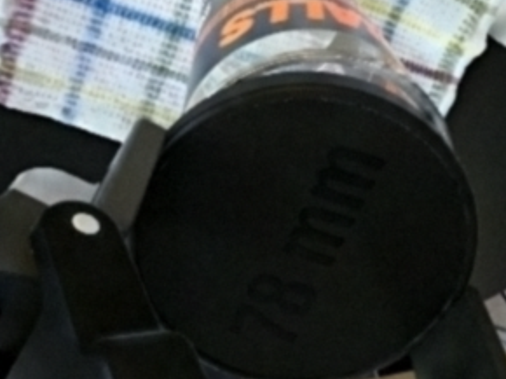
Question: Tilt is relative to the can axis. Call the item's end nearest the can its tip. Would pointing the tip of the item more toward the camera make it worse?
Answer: No

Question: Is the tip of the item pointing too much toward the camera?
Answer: No

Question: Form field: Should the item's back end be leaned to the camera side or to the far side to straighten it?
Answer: The back end should be leaned 4° to the far side.

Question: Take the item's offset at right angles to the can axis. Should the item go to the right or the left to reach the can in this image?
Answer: The right

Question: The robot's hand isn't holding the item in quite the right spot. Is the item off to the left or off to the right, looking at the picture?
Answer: It's off to the left.

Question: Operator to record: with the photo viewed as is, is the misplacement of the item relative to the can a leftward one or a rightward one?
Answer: Leftward

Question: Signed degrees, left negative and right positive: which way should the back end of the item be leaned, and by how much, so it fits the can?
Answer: +3°

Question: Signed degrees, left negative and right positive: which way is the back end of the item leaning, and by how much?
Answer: -3°
